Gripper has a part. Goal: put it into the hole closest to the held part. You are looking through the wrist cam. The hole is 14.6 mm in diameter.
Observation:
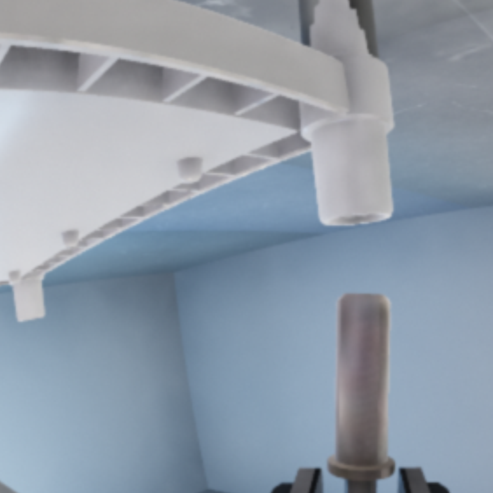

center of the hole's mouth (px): (356, 219)
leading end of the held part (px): (363, 294)
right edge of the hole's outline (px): (384, 216)
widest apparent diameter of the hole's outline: 56 px
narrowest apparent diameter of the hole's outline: 8 px
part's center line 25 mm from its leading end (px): (360, 385)
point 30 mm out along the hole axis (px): (367, 326)

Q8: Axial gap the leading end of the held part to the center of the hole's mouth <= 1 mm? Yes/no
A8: no
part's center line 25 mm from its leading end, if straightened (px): (373, 384)
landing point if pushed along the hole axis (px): (356, 218)

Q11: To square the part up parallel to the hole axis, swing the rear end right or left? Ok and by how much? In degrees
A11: 8° right

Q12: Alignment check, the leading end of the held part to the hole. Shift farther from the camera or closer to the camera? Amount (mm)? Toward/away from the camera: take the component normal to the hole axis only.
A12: Hard to tell from this view: somewhere between 2.0 mm closer and 12.0 mm farther. I'd look again from closer, or from another side.

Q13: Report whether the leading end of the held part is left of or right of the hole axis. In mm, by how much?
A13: 0.1 mm left
